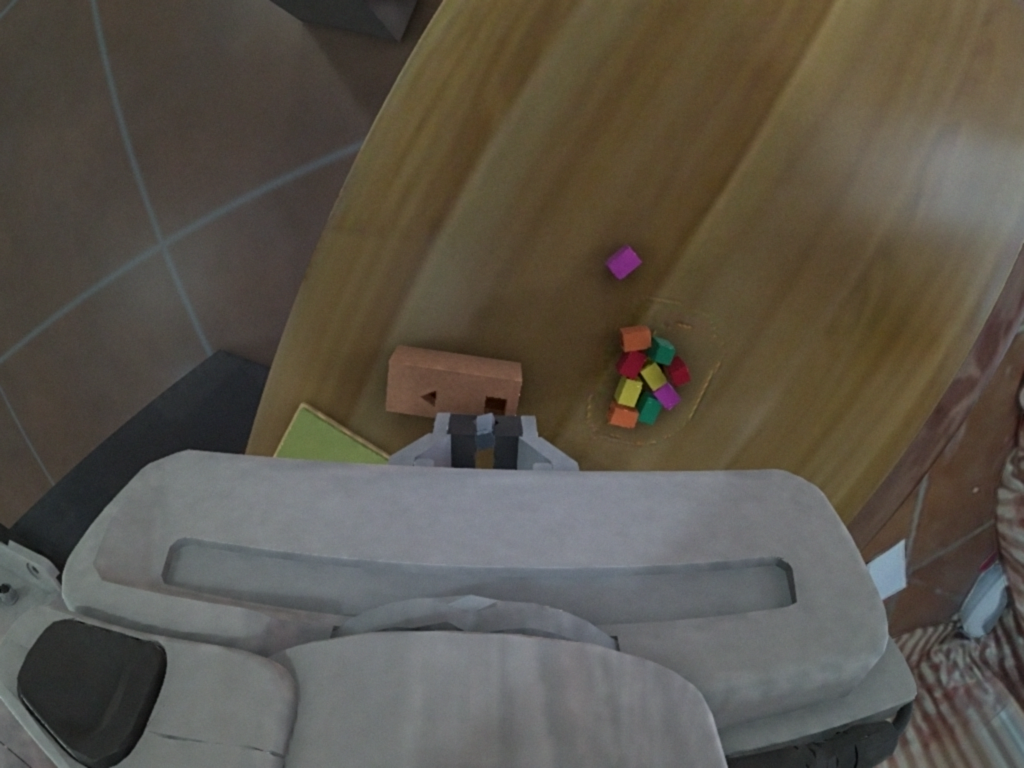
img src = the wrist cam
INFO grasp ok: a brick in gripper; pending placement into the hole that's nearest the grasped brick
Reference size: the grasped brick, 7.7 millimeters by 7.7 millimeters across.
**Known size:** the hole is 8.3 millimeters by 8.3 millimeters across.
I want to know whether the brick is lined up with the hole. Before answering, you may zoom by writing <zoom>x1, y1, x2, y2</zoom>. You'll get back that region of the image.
<zoom>420, 360, 520, 460</zoom>
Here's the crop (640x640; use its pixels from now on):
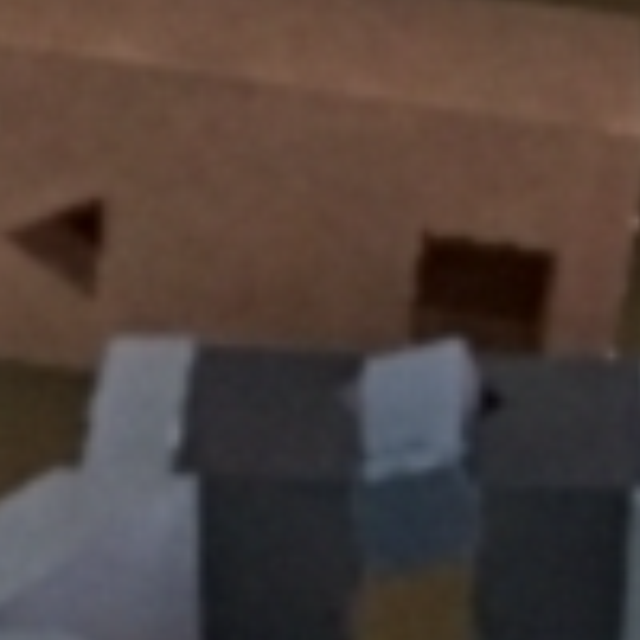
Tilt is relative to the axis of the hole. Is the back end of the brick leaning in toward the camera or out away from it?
away
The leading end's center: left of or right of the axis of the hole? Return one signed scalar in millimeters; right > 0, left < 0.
-3.4
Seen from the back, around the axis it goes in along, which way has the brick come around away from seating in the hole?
Counterclockwise
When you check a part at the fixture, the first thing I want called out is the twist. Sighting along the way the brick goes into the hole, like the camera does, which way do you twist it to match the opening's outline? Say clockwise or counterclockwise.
clockwise
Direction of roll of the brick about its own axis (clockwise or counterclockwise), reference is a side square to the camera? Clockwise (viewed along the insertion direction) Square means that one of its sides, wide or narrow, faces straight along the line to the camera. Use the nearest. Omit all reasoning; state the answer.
Counterclockwise
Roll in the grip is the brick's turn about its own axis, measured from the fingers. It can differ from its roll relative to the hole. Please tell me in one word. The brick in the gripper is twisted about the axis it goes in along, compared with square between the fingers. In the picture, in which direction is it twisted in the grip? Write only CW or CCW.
CCW
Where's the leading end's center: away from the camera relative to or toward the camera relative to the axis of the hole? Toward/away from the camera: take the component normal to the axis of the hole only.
Away
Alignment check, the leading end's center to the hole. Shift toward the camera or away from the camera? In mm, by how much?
Toward, 3.1 mm
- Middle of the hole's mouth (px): (481, 304)
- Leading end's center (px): (420, 401)
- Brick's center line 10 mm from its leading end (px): (415, 506)
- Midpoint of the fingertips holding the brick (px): (420, 444)
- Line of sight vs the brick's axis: 36.3°
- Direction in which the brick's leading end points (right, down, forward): [-0.01, -0.53, 0.85]
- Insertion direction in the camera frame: [-0.02, -0.40, 0.92]
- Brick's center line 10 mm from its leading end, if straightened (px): (415, 485)
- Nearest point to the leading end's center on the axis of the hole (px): (480, 358)
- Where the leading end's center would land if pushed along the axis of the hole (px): (424, 346)
